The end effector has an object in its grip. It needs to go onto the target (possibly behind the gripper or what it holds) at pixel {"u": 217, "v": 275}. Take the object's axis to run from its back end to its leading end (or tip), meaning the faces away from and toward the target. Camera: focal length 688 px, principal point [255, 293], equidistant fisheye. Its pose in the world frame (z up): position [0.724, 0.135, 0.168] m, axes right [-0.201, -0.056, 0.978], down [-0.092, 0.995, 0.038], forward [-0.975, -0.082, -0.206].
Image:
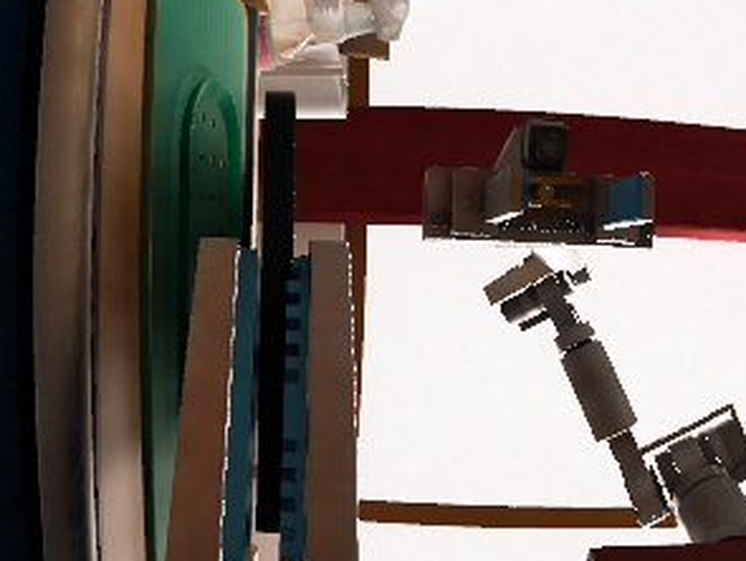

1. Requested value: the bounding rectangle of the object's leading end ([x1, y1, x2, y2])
[254, 82, 279, 547]
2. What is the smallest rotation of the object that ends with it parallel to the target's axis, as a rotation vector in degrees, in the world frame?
[-2, 9, 0]
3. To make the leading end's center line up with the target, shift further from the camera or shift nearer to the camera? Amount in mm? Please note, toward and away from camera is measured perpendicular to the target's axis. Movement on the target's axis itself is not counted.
Hard to tell from this view: somewhere between 10 mm nearer and 2 mm further. A closer look or another angle would help.
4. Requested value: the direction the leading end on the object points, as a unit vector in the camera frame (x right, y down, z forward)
[-1.00, -0.03, 0.05]
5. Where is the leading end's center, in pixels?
[272, 275]
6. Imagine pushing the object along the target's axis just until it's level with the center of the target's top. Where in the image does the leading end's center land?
[220, 274]
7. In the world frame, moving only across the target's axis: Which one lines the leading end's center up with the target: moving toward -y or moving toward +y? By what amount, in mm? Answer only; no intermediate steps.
+y, 1 mm
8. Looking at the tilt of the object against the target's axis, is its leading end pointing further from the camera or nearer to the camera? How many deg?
Nearer, 9.2°
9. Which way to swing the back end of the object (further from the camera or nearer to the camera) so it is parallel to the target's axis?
Nearer
